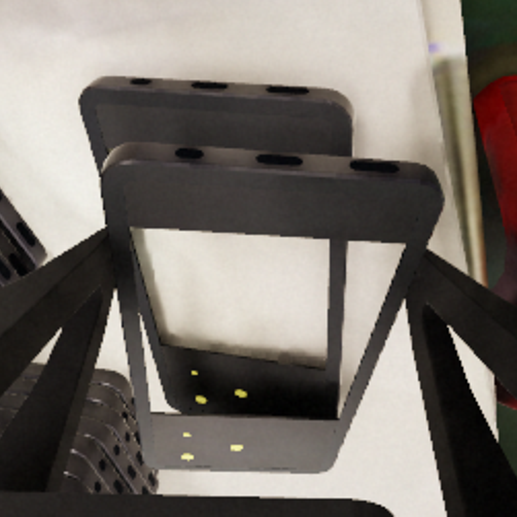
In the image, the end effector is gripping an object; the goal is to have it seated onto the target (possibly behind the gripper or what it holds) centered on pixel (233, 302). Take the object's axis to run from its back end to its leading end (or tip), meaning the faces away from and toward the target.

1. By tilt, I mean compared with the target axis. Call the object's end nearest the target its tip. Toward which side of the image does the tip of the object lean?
Left

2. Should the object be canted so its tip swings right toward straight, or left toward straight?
Right

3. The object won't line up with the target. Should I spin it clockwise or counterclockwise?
Spin it 8° counterclockwise.

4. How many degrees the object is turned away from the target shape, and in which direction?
8° clockwise

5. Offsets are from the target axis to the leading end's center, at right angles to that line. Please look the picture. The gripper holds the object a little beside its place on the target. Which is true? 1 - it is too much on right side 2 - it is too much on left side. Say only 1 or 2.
1

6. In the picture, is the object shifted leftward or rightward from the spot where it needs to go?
It's shifted rightward.
